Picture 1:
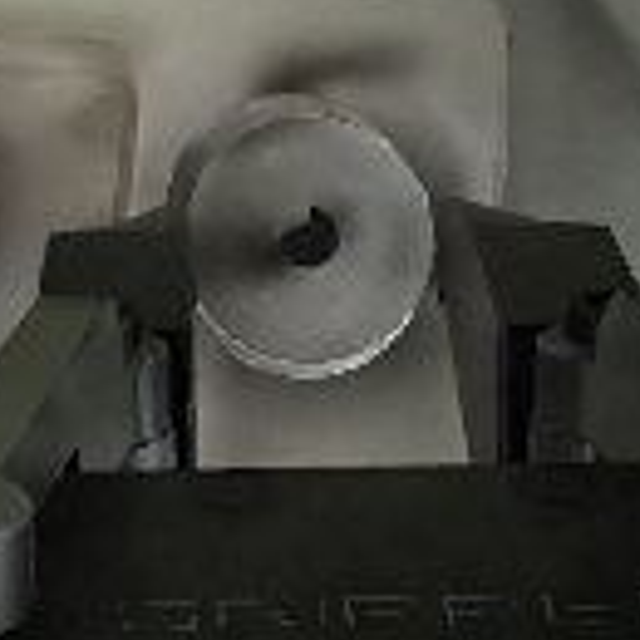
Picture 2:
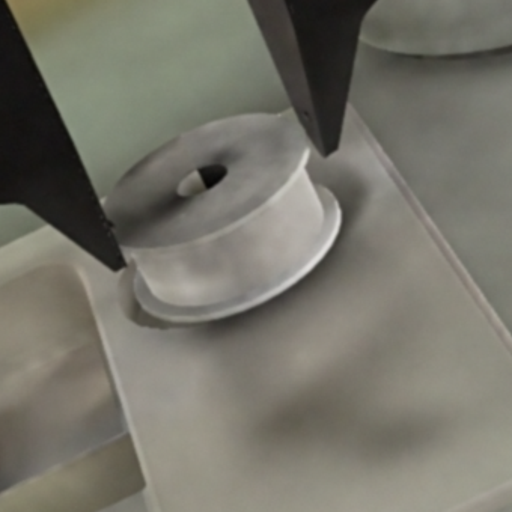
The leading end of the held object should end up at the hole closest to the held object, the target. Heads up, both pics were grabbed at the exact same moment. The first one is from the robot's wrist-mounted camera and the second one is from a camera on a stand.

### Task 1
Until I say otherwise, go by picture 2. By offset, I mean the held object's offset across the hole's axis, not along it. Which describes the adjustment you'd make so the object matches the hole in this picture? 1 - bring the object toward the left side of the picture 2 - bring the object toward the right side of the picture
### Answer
1
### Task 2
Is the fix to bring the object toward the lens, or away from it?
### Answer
Away from the lens, 4.4 mm.
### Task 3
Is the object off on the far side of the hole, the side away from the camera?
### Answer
No
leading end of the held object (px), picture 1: (303, 256)
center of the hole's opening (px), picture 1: (288, 217)
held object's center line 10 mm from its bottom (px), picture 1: (307, 238)
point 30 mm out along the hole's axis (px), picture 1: (302, 153)
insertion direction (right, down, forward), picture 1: [-0.01, 0.30, 0.95]
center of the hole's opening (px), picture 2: (222, 255)
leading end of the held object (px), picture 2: (238, 252)
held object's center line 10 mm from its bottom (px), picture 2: (203, 183)
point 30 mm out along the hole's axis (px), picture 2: (118, 41)
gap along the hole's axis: 1.8 mm
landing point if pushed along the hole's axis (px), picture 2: (243, 264)
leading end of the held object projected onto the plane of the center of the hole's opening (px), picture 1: (303, 259)
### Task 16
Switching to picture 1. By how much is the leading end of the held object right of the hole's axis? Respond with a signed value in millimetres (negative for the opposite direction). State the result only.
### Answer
+1.5
